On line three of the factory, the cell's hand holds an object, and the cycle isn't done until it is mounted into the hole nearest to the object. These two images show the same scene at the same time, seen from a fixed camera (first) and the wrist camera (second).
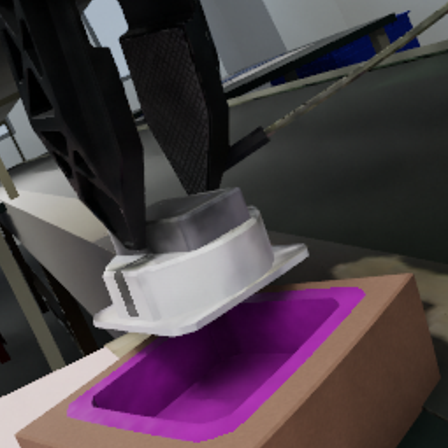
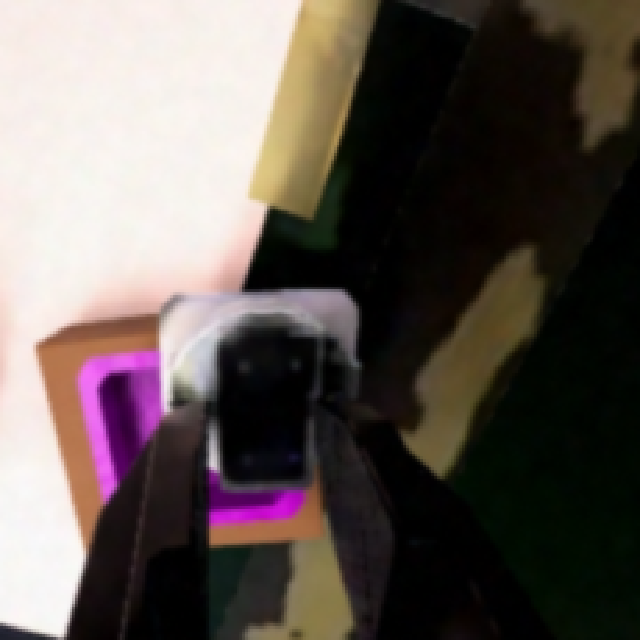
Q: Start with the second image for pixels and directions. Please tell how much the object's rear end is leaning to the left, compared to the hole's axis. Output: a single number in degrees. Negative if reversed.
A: -3

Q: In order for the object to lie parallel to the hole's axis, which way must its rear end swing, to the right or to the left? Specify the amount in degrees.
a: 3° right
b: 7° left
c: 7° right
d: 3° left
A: d

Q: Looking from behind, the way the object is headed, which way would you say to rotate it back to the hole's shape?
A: Counterclockwise.

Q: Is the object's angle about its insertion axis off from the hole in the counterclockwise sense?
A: No.

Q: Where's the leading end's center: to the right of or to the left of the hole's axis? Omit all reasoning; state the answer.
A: right

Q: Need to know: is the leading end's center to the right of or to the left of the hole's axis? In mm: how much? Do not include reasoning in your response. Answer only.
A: right, 16.7 mm

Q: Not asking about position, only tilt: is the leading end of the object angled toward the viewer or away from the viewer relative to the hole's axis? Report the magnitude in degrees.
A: toward, 1°

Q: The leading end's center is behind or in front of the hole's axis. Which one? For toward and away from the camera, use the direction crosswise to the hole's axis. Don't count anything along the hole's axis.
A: in front

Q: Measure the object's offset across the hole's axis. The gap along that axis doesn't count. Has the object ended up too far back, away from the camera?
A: No
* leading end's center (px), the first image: (201, 294)
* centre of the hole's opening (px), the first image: (214, 354)
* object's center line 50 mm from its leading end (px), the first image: (136, 125)
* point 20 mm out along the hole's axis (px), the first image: (183, 280)
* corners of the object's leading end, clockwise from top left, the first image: (87, 330), (212, 258), (320, 253), (186, 344)
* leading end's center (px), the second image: (256, 378)
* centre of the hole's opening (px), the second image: (194, 441)
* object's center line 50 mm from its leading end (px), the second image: (285, 475)
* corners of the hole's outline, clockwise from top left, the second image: (93, 374), (273, 353), (288, 504), (123, 518)
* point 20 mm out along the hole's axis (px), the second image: (187, 475)
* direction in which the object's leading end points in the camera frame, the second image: [-0.01, -0.30, 0.96]
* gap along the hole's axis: 6.3 mm
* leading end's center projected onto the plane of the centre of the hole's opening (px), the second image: (255, 371)
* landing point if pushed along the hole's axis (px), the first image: (210, 313)
